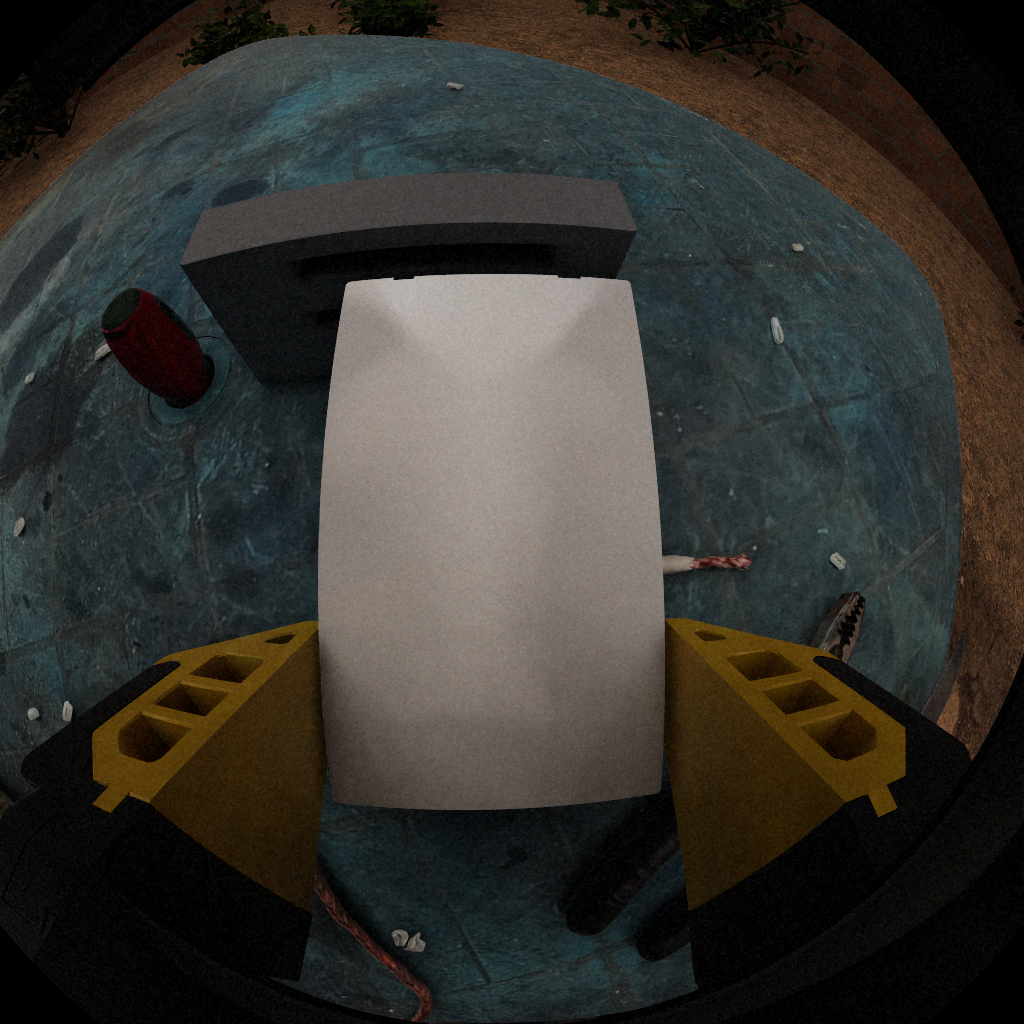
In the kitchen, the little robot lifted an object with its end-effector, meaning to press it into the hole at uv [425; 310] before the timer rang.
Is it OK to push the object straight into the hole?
Not yet. Tilt the object's back end 4 deg to the right and 4 deg nearer to the camera, pivoting on its leading end. Turn it 5 deg clockwise, as seen from its back end. Shift the object 18 mm to the left and 25 mm further from the camera. Then push it straight in.
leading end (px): (487, 281)
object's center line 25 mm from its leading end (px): (487, 365)
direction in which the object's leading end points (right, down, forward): [-0.03, -0.99, 0.17]
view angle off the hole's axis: 50 deg
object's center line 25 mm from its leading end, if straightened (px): (496, 361)
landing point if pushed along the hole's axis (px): (483, 248)
